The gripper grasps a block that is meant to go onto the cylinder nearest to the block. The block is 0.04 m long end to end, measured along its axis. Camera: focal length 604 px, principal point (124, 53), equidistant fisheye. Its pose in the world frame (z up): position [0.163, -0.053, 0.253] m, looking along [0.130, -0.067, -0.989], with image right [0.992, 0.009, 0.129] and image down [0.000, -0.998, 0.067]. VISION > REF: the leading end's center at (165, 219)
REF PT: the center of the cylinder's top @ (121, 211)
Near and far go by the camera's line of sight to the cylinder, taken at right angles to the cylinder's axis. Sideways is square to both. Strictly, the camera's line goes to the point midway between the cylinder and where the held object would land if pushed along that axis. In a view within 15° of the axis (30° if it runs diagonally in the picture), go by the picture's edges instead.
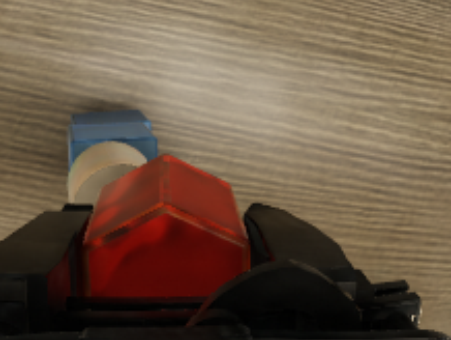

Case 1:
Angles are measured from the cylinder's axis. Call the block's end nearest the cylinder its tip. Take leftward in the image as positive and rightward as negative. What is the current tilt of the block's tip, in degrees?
-11°

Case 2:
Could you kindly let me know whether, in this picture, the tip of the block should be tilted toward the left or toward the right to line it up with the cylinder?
The tip should be tilted toward the left.

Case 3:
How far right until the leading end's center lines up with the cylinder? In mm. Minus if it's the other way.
-10

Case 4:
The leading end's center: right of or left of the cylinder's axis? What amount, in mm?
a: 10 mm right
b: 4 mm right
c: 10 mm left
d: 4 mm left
a

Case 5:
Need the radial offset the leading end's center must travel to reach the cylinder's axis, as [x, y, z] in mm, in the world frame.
[-12.0, 1.4, 0.0]

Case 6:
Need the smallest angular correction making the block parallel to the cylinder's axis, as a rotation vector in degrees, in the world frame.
[-3, 11, 0]

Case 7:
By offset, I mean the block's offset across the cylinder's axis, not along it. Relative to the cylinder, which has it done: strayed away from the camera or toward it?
away

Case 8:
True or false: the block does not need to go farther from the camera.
True

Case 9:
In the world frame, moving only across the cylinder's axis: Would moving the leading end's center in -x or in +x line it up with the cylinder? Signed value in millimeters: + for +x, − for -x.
-12

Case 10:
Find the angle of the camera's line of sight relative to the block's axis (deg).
22°

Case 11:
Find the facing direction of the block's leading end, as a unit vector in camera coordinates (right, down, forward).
[0.06, -0.12, 0.99]

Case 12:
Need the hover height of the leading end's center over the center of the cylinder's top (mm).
4 mm

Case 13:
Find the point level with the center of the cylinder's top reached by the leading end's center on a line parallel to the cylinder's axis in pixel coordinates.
(162, 214)

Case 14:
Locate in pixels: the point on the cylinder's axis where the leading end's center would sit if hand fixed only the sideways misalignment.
(123, 216)
